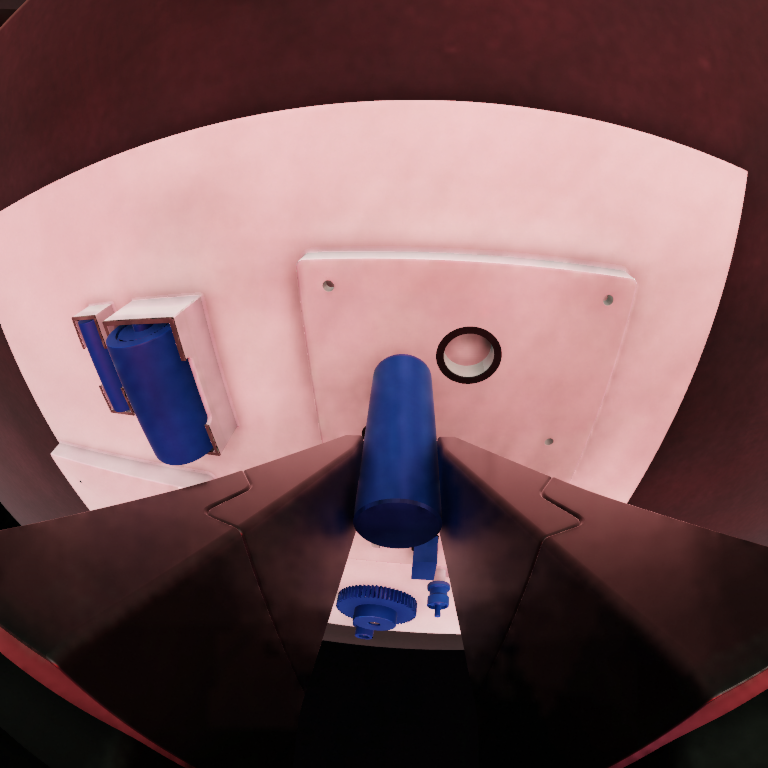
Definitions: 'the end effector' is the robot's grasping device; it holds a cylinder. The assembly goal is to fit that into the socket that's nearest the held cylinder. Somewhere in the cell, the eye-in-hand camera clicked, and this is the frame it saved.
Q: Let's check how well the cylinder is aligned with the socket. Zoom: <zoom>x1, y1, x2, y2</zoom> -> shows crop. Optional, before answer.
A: <zoom>300, 270, 610, 580</zoom>
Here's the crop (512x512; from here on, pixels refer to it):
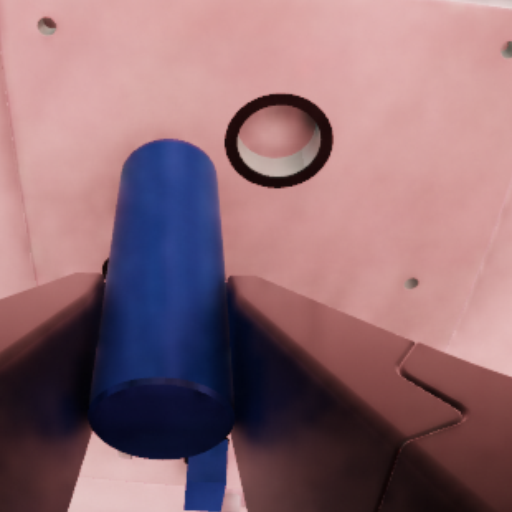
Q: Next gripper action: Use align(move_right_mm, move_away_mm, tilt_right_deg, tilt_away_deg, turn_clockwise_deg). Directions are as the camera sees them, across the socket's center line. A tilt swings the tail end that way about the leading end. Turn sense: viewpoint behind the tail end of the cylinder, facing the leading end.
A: align(20.4, 5.8, -3, 0, 0)
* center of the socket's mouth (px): [279, 142]
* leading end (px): [168, 179]
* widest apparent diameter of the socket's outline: 84 px
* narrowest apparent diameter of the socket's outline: 73 px
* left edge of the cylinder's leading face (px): [120, 181]
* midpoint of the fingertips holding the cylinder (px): [174, 298]
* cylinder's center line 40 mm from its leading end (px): [163, 364]
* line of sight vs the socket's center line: 31 degrees
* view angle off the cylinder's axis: 34 degrees
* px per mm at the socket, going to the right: 4.9
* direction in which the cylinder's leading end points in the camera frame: [0.05, -0.57, 0.82]
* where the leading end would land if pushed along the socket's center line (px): [177, 118]
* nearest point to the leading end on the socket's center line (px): [288, 206]
